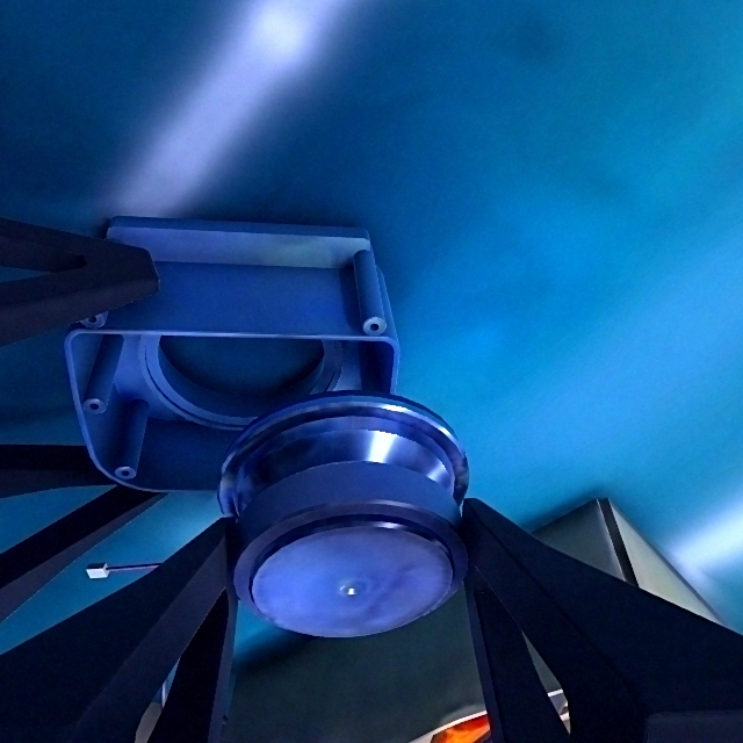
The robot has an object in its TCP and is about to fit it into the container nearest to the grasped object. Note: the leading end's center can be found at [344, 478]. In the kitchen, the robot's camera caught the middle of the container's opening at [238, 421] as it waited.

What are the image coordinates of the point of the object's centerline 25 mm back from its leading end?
[353, 582]
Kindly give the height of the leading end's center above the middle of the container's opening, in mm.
33.1 mm
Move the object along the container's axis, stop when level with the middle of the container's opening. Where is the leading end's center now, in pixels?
[335, 375]
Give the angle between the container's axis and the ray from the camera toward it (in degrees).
46 deg
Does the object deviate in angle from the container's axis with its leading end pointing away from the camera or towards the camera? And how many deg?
0 deg
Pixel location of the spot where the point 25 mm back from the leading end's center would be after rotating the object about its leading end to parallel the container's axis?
[352, 582]
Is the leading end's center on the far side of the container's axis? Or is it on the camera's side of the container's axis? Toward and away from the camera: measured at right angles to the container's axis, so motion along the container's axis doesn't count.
Camera's side
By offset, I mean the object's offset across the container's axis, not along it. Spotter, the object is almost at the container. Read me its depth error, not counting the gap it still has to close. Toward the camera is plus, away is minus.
+16.0 mm
